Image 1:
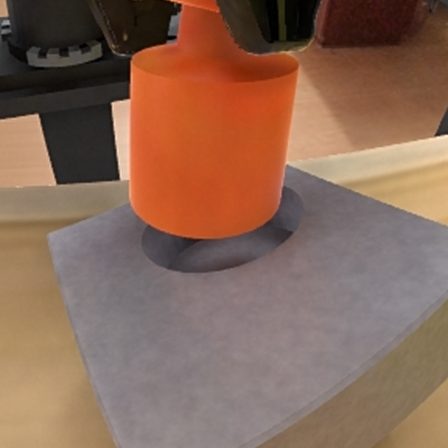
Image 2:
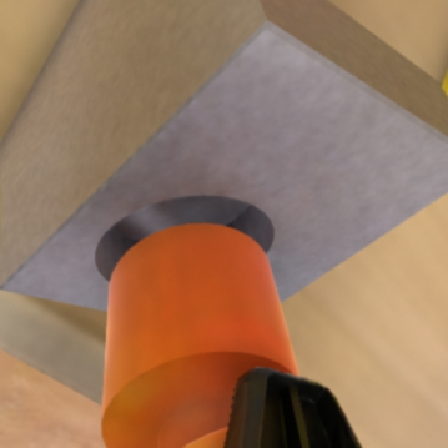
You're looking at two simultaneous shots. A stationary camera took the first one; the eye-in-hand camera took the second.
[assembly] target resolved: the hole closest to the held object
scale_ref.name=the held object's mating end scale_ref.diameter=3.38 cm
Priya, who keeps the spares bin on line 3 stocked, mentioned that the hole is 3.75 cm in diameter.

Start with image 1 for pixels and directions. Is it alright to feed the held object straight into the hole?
No. Swing the held object's tail end 14° left and 7° away from the camera, pivoting on its leading end. Move the held object 2 mm right. Then push it straight in.
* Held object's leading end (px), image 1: (205, 193)
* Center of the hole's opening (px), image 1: (221, 220)
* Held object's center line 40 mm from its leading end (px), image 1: (209, 10)
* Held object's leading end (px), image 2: (191, 286)
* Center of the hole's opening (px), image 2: (186, 250)
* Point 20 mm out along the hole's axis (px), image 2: (203, 341)
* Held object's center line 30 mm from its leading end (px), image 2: (214, 420)
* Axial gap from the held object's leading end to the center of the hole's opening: 7 mm
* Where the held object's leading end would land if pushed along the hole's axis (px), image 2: (185, 256)
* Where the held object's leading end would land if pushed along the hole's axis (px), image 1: (213, 220)
